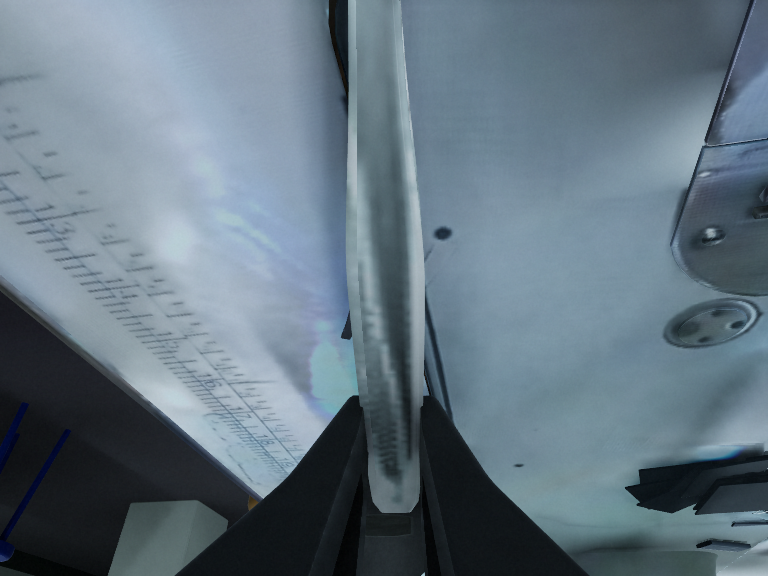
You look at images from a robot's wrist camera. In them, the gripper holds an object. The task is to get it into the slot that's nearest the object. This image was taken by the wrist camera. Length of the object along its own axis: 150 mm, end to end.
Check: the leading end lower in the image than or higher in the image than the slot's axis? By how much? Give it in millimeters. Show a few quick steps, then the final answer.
Leading end at [395, 506], slot at [384, 525]
Gap along the axis ≈ 3.9 mm
Pushed straight in, it lands at [395, 503]
Its miss has a component of 22.4 px toward the top of the picture
Scale that way ≈ 4.29 px/mm
Offset = 22.4 / 4.29 = 5.2 mm
Answer: Higher, 5.2 mm

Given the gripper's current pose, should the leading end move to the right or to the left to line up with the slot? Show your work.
Leading end at [395, 506], slot at [384, 525]
Gap along the axis ≈ 3.9 mm
Pushed straight in, it lands at [395, 503]
Its miss has a component of 11.0 px to the right
Scale that way ≈ 4.0 px/mm
Offset = 11.0 / 4.0 = 2.8 mm
Answer: Left

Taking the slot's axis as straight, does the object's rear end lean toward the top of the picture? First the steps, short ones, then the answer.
Leading end at [395, 506]
50 mm back along its center line: [391, 377]
If it were straight, that would be at [394, 566]
The difference has a component of 181.5 px toward the top of the picture
At about 6.38 px/mm, that's 181.5 / 6.38 = 28.4 mm
Its rear end leans asin(28.4 / 50) = 35° that way, so its leading end points toward the bottom of the picture
Answer: Yes

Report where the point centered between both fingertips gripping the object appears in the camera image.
[393, 418]

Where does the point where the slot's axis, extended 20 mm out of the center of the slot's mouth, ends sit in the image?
[382, 546]

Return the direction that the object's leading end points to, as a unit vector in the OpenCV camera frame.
[0.03, 0.74, 0.67]

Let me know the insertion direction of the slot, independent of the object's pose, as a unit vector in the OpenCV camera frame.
[0.02, 0.23, 0.97]

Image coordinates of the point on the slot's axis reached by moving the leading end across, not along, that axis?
[384, 529]

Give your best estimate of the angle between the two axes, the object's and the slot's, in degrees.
35°
